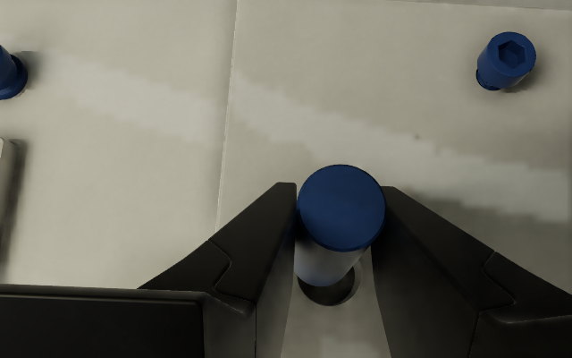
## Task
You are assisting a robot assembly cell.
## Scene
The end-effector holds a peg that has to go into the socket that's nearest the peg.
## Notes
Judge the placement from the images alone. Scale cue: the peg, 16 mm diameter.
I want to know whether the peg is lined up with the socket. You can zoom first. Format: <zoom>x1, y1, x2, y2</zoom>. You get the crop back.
<zoom>240, 170, 420, 350</zoom>
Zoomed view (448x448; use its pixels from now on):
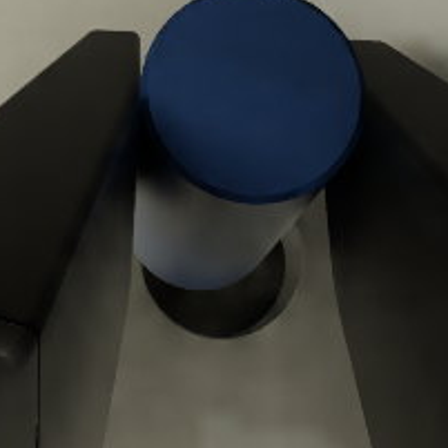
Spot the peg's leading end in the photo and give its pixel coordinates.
(199, 213)
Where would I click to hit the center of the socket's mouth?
(221, 255)
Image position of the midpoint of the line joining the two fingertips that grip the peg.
(212, 95)
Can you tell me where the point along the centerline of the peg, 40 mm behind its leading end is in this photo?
(240, 121)
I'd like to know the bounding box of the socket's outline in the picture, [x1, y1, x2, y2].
[141, 175, 301, 337]
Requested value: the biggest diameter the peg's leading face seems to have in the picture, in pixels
154 px
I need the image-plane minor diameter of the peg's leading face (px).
149 px
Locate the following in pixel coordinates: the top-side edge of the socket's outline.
(220, 174)
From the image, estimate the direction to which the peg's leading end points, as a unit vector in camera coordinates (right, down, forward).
[-0.02, 0.31, 0.95]
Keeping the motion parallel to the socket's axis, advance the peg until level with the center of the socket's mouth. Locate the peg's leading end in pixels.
(198, 214)
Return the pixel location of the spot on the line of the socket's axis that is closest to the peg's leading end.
(222, 254)
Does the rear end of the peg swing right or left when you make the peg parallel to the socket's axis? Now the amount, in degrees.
Left, 1°
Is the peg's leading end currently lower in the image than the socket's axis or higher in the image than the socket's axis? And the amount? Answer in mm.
Higher, 4.2 mm
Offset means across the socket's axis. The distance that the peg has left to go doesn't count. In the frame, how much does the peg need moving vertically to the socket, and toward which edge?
4.2 mm, toward the bottom edge
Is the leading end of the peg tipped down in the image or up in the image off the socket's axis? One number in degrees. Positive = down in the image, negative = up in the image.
5
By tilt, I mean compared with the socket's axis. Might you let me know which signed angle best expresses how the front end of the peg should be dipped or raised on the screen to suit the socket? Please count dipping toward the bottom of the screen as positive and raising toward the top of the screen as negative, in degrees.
-5°
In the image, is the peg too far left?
Yes
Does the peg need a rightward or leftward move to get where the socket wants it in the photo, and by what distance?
Rightward, 2.4 mm
